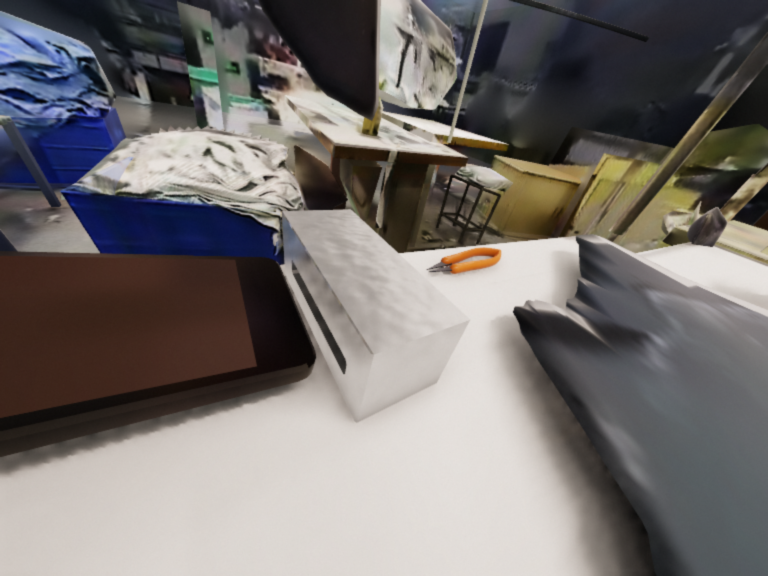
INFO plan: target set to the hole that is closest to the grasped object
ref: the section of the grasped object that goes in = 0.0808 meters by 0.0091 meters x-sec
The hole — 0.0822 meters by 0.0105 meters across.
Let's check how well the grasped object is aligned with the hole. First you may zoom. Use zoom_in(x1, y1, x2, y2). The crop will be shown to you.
zoom_in(0, 90, 460, 550)
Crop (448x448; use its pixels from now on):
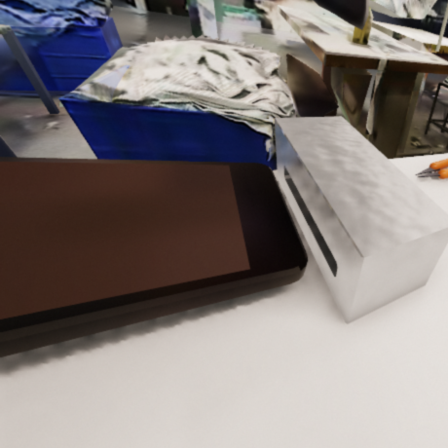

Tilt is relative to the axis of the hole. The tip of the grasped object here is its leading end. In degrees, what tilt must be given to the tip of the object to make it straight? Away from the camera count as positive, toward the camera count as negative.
-5°

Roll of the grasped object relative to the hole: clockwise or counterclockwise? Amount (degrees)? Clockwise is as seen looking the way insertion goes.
0°

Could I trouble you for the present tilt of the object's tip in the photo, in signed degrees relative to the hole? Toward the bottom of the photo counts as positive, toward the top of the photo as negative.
+7°

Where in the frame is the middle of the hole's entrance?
(305, 211)

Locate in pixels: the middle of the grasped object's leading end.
(286, 210)

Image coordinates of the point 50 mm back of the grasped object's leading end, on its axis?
(155, 220)

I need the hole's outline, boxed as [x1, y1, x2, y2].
[283, 164, 338, 279]

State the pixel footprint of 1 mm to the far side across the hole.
0.5

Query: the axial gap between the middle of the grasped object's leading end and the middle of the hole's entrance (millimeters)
9.8 mm

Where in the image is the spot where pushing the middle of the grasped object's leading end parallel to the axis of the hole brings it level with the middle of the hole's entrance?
(305, 206)

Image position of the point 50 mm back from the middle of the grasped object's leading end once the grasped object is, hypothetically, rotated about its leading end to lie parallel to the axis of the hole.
(160, 236)
